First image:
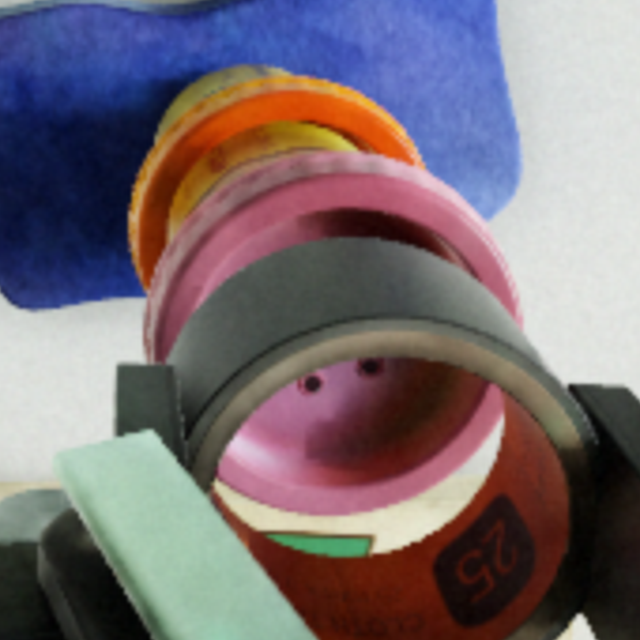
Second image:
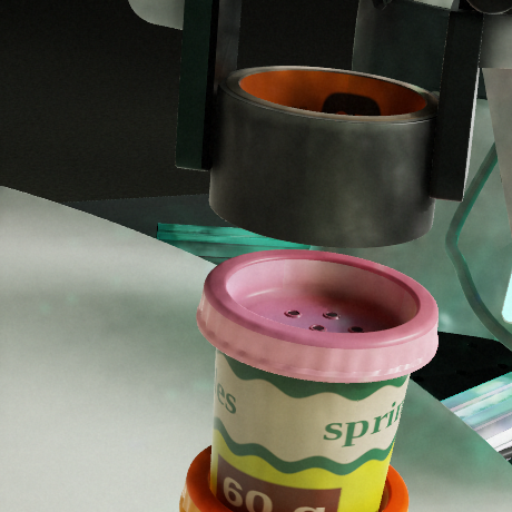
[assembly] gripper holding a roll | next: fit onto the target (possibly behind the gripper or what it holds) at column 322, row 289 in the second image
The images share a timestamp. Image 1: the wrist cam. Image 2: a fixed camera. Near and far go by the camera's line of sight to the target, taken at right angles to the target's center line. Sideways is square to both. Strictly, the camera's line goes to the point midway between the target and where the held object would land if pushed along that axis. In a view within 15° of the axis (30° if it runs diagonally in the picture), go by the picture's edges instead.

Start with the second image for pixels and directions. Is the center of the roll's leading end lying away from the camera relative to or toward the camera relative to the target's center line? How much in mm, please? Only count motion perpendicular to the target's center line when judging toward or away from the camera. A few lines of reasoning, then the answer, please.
The second image: leading end at (321, 211), target at (322, 289)
The first image: leading end at (347, 416), target at (338, 353)
Let g be the gap along the axis, d the offset away from the second image's camera, and s the offset to the right in the second image
s ≈ -2.2 mm
In the second image it looks 15.9 mm out along the axis: 0.93 g + 0.37 d = 15.9
In the first image it looks 7.4 mm out along the axis: 0.42 g - 0.85 d + 0.33 s = 7.4
Solving: g = 17.5 mm, d = -0.9 mm
Answer: Toward, 0.9 mm
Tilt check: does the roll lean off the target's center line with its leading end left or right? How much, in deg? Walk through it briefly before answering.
Leading end at (321, 211)
20 mm back along its center line: (330, 117)
If it were straight, that would be at (332, 117)
The difference has a component of 2.2 px left
At about 4.98 px/mm, that's 2.2 / 4.98 = 0.4 mm
Its rear end leans asin(0.4 / 20) = 1° that way, so its leading end points right
Answer: Right, 1°
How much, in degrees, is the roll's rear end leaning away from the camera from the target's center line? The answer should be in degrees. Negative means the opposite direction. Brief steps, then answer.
Leading end at (321, 211)
20 mm back along its center line: (330, 117)
If it were straight, that would be at (332, 117)
The difference has a component of 0.2 px away from the camera
At about 1.26 px/mm, that's 0.2 / 1.26 = 0.2 mm
Its rear end leans asin(0.2 / 20) = 1° that way, so its leading end points toward the camera
Answer: 1
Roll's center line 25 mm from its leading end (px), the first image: (387, 517)
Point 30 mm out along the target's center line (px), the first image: (387, 455)
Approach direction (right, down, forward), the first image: [0.01, -0.27, 0.96]
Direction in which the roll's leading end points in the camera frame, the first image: [0.03, -0.26, 0.96]
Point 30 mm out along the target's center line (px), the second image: (339, 153)
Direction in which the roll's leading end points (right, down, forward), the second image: [-0.12, 0.93, 0.34]
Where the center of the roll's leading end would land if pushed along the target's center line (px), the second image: (311, 289)
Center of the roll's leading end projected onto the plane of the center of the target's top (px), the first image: (322, 360)
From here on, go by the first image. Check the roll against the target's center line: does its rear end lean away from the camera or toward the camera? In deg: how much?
Toward, 1°
